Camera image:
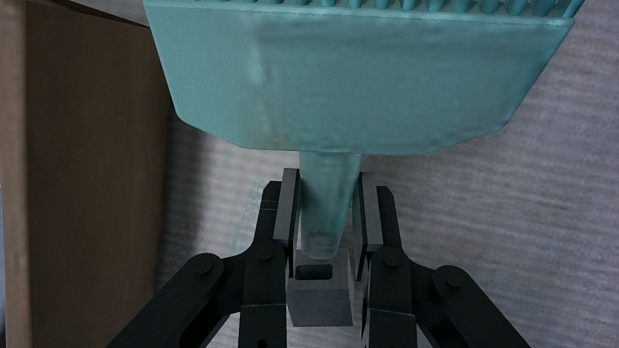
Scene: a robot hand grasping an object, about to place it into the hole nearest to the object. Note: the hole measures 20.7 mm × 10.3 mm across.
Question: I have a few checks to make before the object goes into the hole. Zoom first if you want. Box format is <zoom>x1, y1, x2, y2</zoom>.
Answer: <zoom>200, 90, 430, 320</zoom>
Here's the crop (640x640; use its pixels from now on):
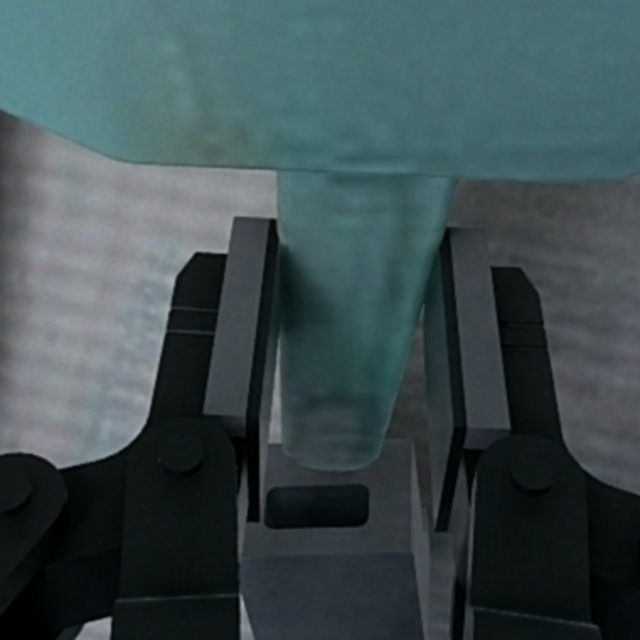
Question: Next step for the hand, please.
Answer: Tilt the object's tail end 8.4° to the left and 13.4° further from the camera, pivoting on its leading end. Move the object 4.5 mm to the left and 4.9 mm further from the camera. Then guide it straight in.
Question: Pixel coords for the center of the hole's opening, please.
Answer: (316, 506)
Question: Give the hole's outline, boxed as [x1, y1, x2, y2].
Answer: [262, 483, 369, 529]
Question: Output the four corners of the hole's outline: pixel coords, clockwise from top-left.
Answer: (267, 487), (369, 483), (368, 526), (262, 529)
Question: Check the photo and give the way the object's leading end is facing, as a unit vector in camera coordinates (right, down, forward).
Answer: [-0.04, 0.64, 0.77]
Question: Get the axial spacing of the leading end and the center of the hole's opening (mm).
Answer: 20.7
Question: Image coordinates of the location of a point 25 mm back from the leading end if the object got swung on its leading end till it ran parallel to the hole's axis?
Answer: (312, 354)
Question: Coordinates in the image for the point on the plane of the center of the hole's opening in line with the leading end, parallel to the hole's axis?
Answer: (343, 521)
